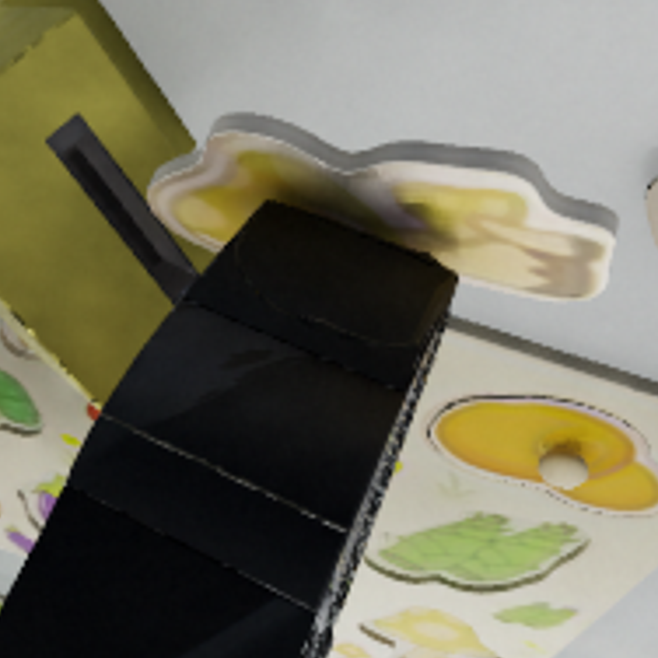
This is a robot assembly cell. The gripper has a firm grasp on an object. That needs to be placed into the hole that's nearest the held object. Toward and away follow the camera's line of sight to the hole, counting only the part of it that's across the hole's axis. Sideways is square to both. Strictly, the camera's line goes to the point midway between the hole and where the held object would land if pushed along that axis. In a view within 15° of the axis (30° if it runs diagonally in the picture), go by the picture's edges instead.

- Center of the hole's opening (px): (133, 218)
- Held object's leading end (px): (172, 221)
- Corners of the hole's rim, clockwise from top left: (60, 154), (88, 130), (197, 275), (173, 299)
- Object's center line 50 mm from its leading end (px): (465, 220)
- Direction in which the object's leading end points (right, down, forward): [-0.76, 0.05, 0.65]
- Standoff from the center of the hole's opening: 13.5 mm
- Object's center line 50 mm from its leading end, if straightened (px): (393, 315)
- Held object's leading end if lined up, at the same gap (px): (172, 236)
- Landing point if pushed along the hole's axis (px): (133, 204)
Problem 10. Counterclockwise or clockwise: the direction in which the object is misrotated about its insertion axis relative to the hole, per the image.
counterclockwise
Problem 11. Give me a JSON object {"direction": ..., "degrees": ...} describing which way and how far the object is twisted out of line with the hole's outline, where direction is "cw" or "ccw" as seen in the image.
{"direction": "ccw", "degrees": 17}
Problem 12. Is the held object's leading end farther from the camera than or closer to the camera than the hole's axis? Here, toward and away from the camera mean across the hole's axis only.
Closer
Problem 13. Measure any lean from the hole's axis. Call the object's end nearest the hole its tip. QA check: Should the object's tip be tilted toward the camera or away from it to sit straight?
The tip should be tilted 10° away from the camera.
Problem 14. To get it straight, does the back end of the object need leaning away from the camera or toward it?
Toward the camera
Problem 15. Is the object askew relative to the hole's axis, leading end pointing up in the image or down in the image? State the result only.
Down
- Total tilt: 19°
